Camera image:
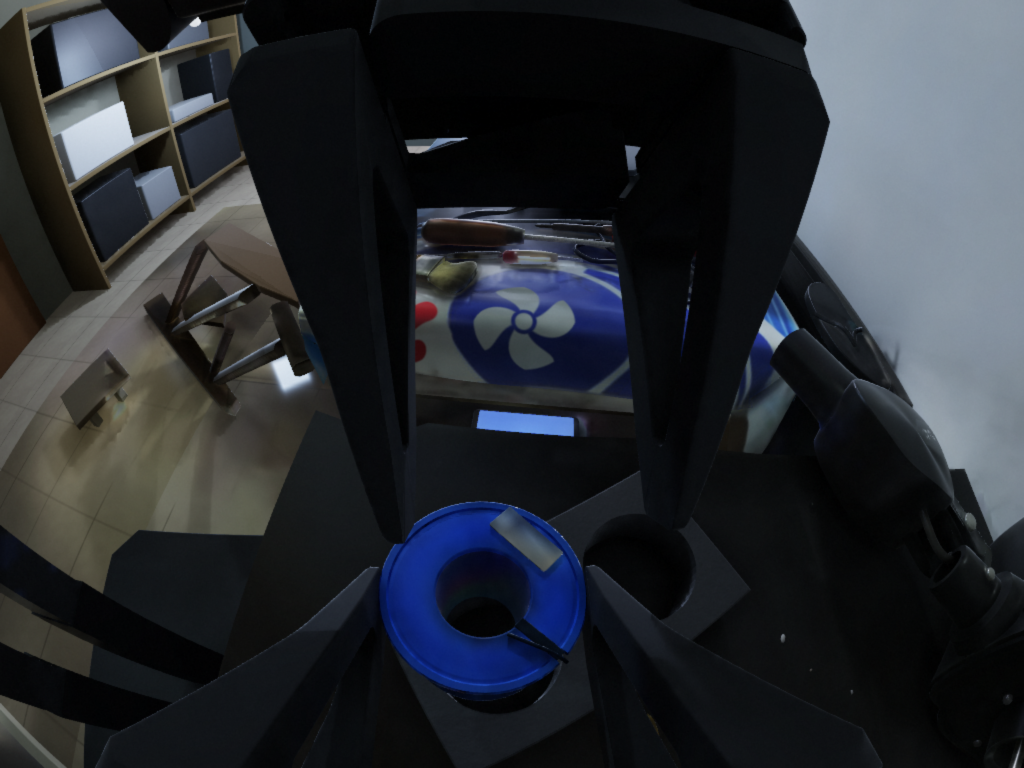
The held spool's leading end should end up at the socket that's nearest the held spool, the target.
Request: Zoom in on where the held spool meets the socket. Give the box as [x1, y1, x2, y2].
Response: [380, 518, 630, 768]
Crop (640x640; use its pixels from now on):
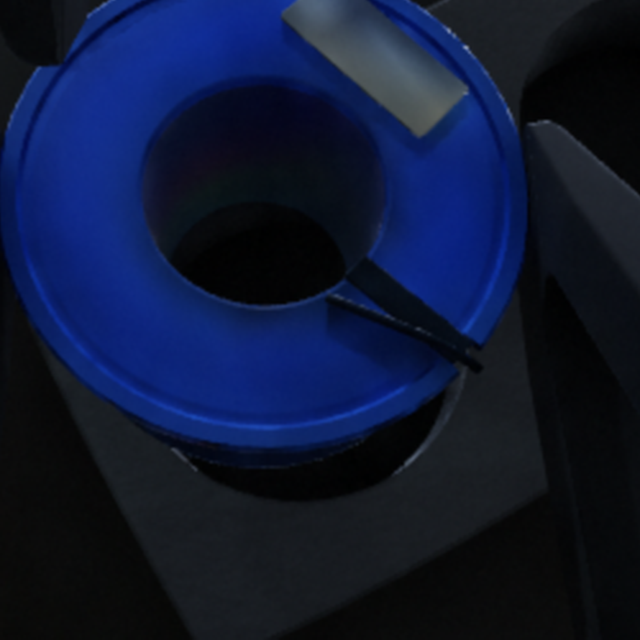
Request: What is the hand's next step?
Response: Tilt the held spool's rear end 2.3° left, pivoting on its leading end. Move the held spool 5.0 mm right. Then guide it straight in.
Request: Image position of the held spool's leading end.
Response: (257, 284)
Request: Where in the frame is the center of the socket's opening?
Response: (297, 338)
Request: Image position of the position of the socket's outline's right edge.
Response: (469, 336)
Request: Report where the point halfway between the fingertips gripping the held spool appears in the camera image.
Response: (264, 178)
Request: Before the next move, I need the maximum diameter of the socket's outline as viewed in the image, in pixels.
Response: 343
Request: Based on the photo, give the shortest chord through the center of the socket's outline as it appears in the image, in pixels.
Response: 317
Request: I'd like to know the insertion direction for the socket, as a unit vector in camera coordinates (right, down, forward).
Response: [-0.03, 0.69, 0.72]
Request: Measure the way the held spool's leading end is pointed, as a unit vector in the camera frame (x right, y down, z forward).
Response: [-0.07, 0.69, 0.72]
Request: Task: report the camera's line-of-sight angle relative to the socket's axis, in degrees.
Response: 9.4
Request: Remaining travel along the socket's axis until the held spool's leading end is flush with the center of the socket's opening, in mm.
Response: Can't tell exactly when looking along the axis: about 32 to 51 mm. A look from the side would settle it.
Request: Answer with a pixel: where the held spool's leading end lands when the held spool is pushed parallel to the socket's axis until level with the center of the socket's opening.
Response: (264, 333)
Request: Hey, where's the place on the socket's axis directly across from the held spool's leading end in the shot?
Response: (298, 290)
